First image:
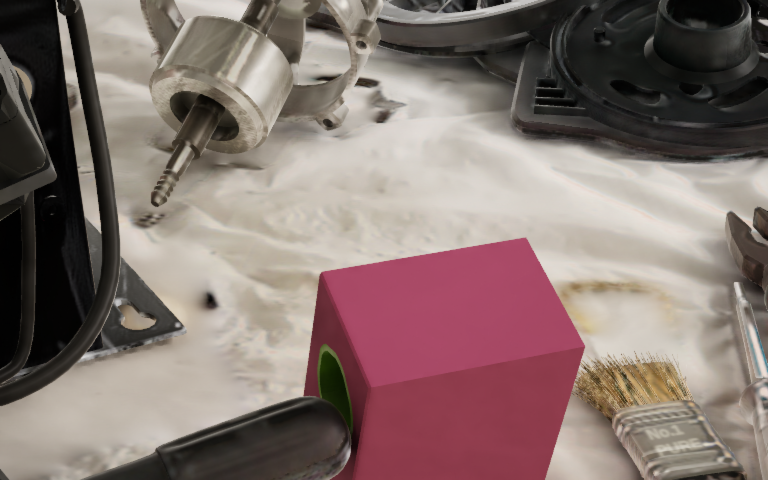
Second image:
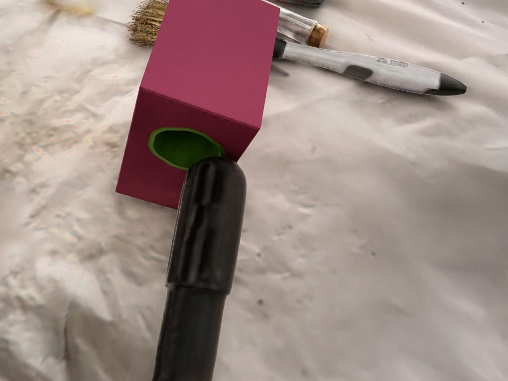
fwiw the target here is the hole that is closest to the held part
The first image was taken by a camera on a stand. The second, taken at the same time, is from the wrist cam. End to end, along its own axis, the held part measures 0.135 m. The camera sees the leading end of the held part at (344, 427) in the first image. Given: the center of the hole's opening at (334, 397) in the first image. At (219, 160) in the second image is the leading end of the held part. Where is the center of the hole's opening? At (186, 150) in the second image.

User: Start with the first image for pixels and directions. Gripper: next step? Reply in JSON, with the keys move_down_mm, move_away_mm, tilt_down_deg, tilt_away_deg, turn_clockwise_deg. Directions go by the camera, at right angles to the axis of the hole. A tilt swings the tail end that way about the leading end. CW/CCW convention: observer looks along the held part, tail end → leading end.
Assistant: {"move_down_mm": -7.1, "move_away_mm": 8.4, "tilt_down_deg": -9, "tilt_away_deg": -4, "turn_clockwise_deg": 0}

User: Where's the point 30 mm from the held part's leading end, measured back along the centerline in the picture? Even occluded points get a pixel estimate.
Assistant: (221, 472)

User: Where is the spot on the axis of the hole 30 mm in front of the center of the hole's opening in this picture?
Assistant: (210, 421)

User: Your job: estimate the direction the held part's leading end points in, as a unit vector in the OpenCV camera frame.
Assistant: [0.92, -0.31, 0.25]

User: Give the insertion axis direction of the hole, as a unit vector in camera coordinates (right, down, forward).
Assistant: [0.94, -0.15, 0.31]

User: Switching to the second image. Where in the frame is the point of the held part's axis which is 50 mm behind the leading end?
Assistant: (194, 319)

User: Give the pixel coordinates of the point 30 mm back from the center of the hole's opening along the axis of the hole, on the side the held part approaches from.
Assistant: (165, 235)

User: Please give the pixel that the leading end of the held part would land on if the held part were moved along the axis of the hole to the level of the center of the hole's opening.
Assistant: (220, 157)

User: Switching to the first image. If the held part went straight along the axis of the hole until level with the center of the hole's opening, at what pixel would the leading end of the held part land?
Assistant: (350, 426)
